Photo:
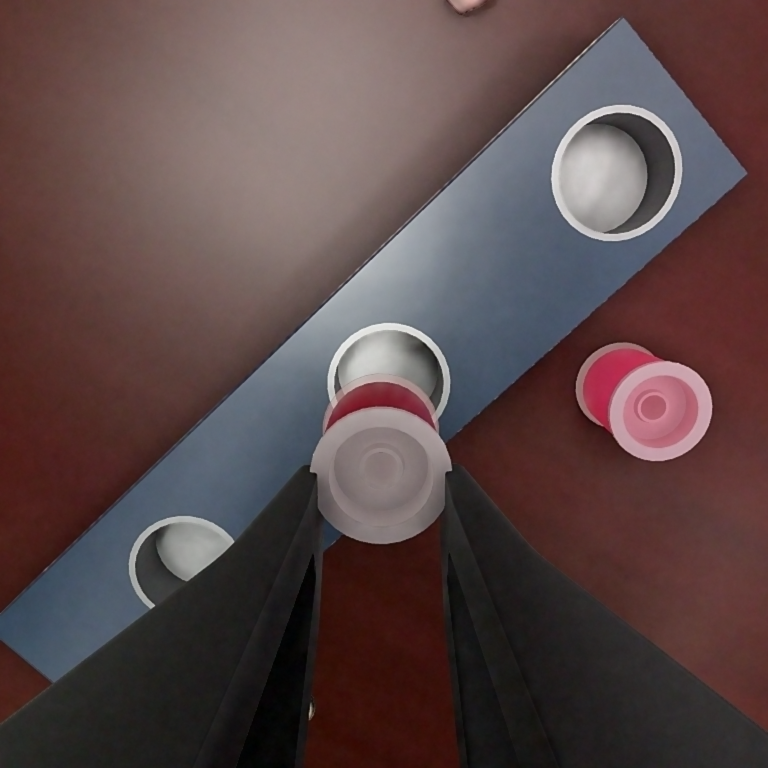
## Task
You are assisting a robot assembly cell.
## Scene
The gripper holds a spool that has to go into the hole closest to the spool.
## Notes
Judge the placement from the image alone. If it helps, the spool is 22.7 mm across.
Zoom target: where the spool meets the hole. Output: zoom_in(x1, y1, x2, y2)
zoom_in(230, 240, 510, 520)
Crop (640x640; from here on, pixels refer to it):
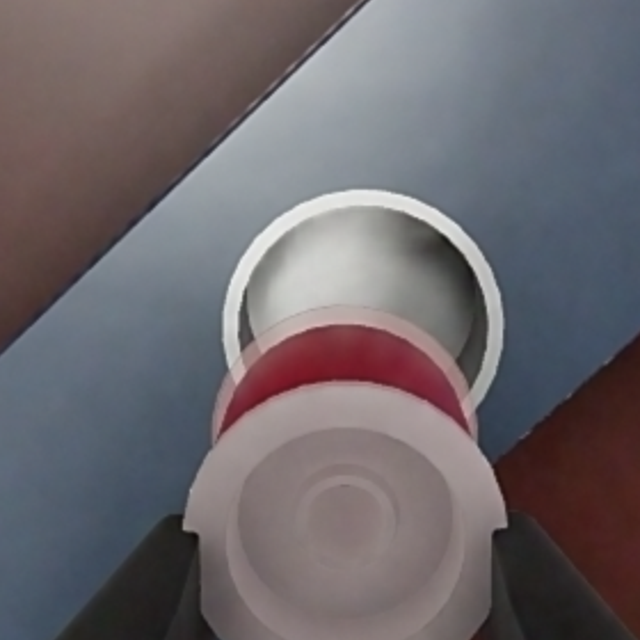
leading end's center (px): (344, 432)
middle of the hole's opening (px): (363, 329)
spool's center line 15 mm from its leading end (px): (345, 486)
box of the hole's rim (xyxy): [237, 205, 488, 450]
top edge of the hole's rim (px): (363, 204)
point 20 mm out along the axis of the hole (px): (366, 377)
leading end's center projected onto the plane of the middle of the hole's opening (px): (344, 363)
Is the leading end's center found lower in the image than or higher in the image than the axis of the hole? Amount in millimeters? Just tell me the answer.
3.5 mm lower
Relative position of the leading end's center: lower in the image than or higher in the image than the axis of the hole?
lower
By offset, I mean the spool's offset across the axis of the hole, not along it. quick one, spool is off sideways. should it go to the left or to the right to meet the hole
to the right
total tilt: 0°
